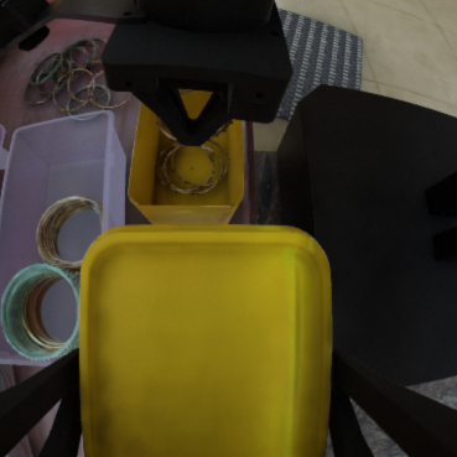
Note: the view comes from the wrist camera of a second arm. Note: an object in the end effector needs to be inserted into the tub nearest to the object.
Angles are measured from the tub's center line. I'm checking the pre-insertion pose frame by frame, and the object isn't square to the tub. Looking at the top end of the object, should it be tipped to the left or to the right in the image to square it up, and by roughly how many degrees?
To the right, about 7°
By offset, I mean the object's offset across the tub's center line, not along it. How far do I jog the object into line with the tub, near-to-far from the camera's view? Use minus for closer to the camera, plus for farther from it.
-1.8 mm
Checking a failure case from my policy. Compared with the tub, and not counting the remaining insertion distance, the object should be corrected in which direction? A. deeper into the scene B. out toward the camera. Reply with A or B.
B
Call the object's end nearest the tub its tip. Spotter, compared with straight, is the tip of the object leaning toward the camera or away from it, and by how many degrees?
Toward the camera, 8°
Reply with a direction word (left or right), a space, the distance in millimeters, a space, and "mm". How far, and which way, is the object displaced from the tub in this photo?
right 5.8 mm
